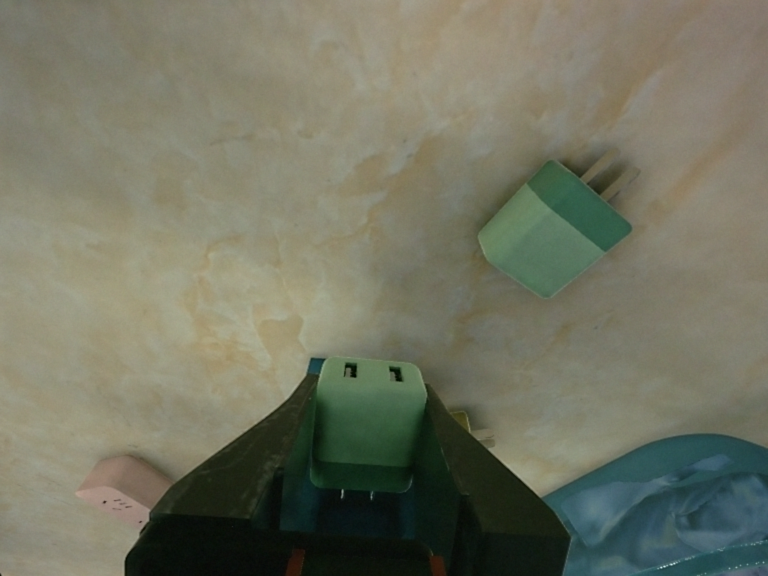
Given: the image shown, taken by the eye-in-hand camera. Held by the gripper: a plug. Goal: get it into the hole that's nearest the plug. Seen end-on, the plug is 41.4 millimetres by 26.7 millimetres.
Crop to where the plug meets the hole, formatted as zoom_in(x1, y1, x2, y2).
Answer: zoom_in(240, 286, 530, 576)
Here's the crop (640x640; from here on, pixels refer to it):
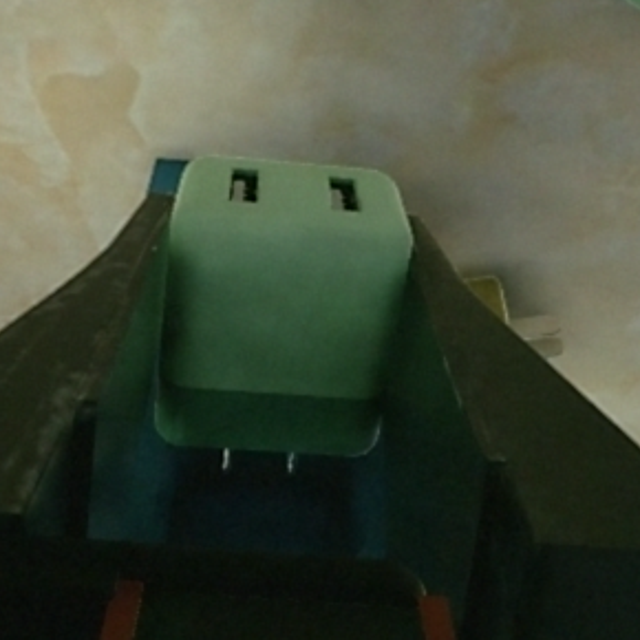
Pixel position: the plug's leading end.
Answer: (258, 469)
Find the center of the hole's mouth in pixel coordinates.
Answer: (265, 475)
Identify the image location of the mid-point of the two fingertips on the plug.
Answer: (280, 269)
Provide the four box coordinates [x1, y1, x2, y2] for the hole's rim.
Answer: [147, 399, 369, 562]
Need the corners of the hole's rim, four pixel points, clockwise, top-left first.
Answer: (174, 399), (366, 415), (369, 562), (147, 545)
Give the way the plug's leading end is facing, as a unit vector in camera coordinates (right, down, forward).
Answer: [-0.12, 0.96, 0.24]
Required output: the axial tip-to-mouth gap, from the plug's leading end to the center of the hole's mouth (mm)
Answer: 6.8 mm
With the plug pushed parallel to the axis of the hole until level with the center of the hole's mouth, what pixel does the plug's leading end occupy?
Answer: (256, 484)
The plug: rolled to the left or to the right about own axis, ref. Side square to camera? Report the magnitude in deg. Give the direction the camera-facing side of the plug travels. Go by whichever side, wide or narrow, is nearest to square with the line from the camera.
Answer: right, 5°
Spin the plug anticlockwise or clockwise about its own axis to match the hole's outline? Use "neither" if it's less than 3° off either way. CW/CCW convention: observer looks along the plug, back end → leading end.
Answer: neither
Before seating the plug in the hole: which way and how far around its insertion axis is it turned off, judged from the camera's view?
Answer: counterclockwise 2°
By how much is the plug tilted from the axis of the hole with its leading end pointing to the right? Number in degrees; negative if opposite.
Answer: -1
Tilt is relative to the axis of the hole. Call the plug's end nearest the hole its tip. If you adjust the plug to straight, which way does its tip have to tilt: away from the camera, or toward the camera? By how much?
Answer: Away from the camera, 21 degrees
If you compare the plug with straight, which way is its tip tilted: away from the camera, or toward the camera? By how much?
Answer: Toward the camera, 21 degrees
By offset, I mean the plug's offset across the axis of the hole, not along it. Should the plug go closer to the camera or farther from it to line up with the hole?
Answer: Farther
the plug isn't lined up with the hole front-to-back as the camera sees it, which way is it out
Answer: forward, toward the camera
